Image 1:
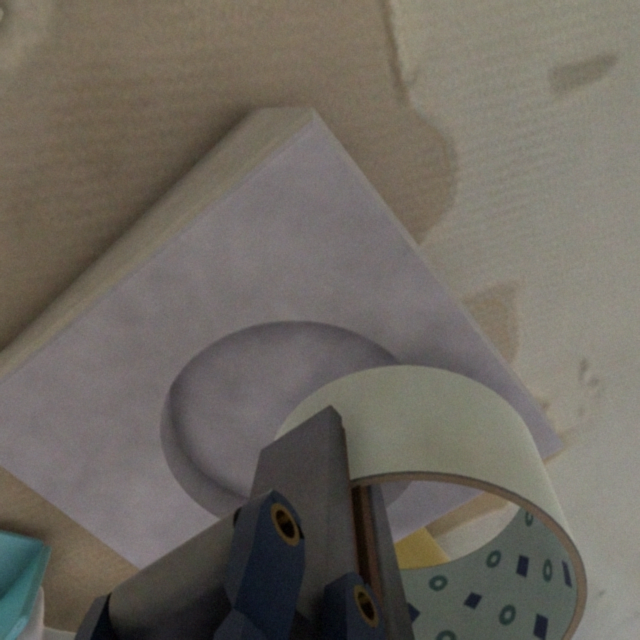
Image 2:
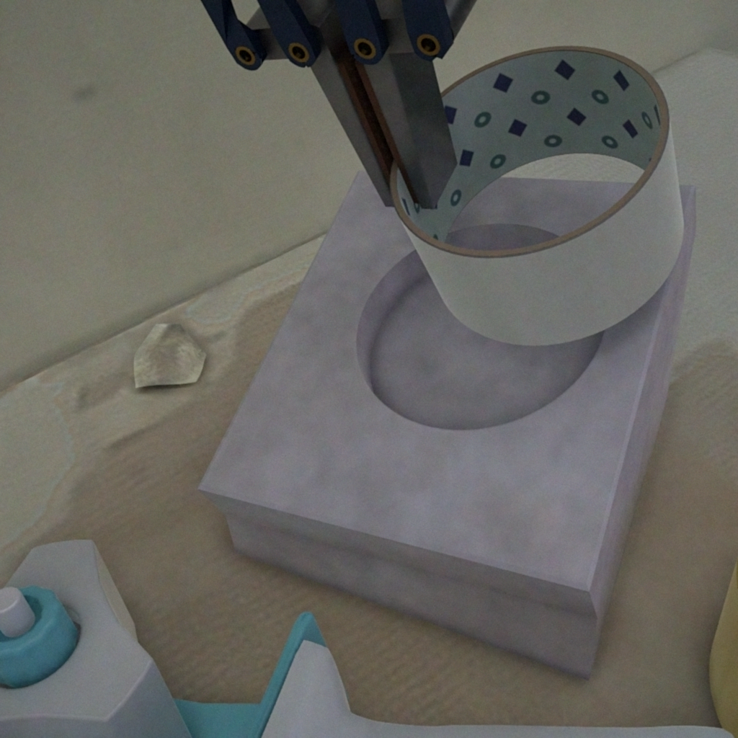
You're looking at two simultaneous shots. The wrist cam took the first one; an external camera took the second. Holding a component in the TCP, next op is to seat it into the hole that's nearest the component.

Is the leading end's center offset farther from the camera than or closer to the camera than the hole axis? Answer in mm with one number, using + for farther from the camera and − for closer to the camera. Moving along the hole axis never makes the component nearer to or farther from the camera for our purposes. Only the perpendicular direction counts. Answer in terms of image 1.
6

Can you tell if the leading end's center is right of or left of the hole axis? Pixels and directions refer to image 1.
right

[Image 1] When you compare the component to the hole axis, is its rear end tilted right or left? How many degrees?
4° left

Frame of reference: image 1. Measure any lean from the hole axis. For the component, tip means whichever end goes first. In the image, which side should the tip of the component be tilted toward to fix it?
Left
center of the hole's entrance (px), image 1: (294, 439)
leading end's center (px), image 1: (400, 479)
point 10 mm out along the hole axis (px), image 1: (294, 459)
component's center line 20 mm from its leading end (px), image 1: (405, 528)
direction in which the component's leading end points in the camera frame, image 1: [0.06, -0.44, 0.89]
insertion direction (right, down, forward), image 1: [-0.01, -0.45, 0.89]
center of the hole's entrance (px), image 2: (476, 319)
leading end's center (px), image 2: (552, 241)
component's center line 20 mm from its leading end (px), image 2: (539, 200)
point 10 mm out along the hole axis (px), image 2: (469, 301)
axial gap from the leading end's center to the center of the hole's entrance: 16 mm
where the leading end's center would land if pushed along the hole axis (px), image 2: (559, 272)
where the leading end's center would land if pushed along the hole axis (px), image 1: (394, 446)

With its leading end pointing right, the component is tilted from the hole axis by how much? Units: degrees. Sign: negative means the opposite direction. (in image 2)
4

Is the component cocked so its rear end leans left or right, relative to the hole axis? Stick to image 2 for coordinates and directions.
left
